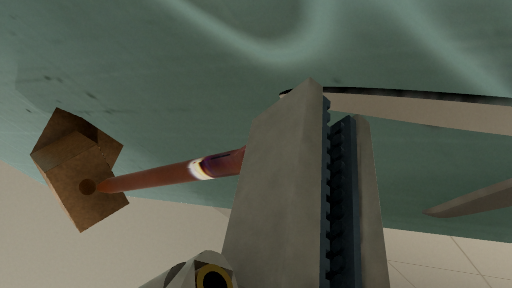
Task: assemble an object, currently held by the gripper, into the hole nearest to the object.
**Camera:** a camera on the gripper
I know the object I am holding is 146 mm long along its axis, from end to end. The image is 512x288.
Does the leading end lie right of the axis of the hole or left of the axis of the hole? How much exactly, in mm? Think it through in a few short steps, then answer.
Leading end at (100, 187), hole at (87, 187)
Gap along the axis ≈ 8.1 mm
Pushed straight in, it lands at (96, 183)
Its miss has a component of 8.9 px right
Scale that way ≈ 2.25 px/mm
Offset = 8.9 / 2.25 = 4.0 mm
So: Right, 4.0 mm
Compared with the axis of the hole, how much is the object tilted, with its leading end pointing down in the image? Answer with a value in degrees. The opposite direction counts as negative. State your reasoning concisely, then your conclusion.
Leading end at (100, 187)
50 mm back along its center line: (145, 178)
If it were straight, that would be at (133, 216)
The difference has a component of 34.9 px up in the image
At about 2.64 px/mm, that's 34.9 / 2.64 = 13.2 mm
Its tail end leans asin(13.2 / 50) = 15° that way, so its leading end points down in the image
So: 15
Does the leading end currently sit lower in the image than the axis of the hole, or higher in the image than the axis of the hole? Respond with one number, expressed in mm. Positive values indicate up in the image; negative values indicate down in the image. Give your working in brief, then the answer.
Leading end at (100, 187), hole at (87, 187)
Gap along the axis ≈ 8.1 mm
Pushed straight in, it lands at (96, 183)
Its miss has a component of 2.2 px up in the image
Scale that way ≈ 2.15 px/mm
Offset = 2.2 / 2.15 = 1.0 mm
So: 1.0
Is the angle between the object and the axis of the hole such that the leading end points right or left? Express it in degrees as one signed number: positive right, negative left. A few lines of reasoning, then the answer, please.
Leading end at (100, 187)
50 mm back along its center line: (145, 178)
If it were straight, that would be at (133, 216)
The difference has a component of 14.9 px right
At about 2.67 px/mm, that's 14.9 / 2.67 = 5.6 mm
Its tail end leans asin(5.6 / 50) = 6° that way, so its leading end points left
So: -6
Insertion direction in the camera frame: [-0.48, -0.15, 0.87]
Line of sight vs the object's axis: 19 degrees
